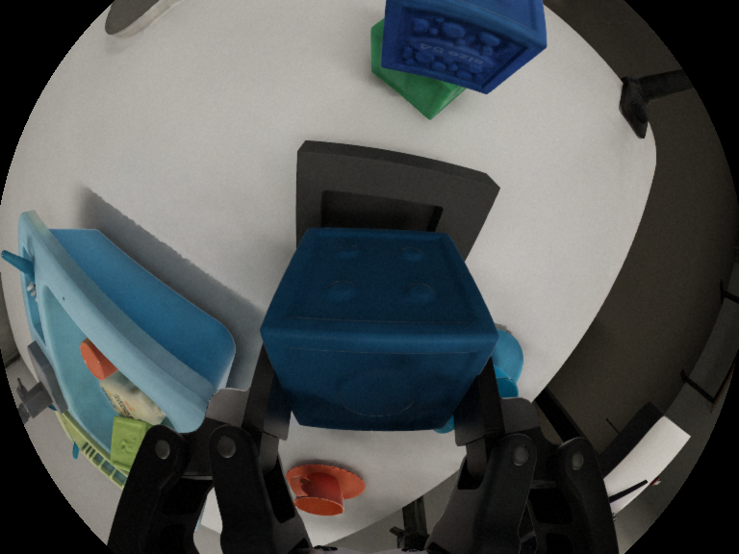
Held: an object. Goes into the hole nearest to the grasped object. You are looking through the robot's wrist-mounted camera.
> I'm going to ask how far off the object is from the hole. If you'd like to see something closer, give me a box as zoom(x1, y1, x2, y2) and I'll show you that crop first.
zoom(190, 100, 530, 440)
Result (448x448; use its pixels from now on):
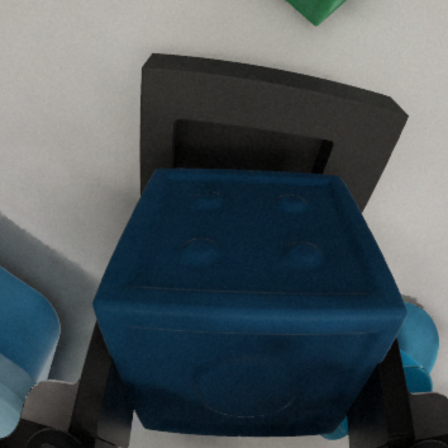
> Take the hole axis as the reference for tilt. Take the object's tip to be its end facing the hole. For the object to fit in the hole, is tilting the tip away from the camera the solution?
No
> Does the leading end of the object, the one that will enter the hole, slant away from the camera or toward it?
away
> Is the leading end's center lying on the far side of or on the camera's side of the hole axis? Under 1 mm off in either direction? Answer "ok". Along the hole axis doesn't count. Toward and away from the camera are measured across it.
ok
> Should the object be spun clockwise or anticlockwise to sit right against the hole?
clockwise
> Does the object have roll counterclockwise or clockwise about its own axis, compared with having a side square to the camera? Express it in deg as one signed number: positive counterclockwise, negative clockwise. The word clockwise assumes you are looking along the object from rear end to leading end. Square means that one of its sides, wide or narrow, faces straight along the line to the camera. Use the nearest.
-3
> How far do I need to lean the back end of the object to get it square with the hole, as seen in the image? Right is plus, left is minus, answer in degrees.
2°
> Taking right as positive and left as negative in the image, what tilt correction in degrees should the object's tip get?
-2°
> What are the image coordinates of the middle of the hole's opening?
[242, 192]
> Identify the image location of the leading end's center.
[244, 244]
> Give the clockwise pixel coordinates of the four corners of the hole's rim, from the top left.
[173, 117], [334, 141], [292, 248], [167, 235]
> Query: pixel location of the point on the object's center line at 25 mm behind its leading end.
[244, 300]
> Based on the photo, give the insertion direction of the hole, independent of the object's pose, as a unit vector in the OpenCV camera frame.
[-0.02, -0.71, 0.71]
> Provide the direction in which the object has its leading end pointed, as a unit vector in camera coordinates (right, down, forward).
[0.02, -0.58, 0.81]
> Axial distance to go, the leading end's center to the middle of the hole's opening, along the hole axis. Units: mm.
27.0 mm
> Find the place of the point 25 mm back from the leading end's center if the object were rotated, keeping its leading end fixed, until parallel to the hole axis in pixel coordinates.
[247, 309]
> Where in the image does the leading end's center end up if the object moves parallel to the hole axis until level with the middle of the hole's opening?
[241, 192]
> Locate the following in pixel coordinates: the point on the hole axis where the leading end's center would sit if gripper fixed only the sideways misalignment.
[245, 243]
